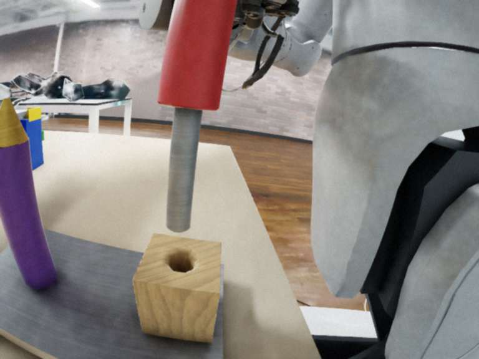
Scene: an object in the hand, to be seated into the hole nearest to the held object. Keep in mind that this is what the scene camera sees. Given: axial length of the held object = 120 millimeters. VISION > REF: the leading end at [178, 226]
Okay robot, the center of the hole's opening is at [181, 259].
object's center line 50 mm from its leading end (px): [193, 75]
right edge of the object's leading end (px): [190, 227]
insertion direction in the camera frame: [-0.16, 0.93, 0.34]
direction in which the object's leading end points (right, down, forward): [-0.15, 0.94, 0.29]
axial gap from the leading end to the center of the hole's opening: 14.9 mm
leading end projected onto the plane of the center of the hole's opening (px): [177, 259]
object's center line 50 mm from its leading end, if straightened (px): [192, 74]
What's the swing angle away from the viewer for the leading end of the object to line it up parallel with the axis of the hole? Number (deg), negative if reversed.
+2.9
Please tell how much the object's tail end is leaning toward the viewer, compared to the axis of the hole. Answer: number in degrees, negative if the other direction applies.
-2.9
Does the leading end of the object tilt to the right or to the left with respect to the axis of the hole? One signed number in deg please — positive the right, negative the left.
-0.3
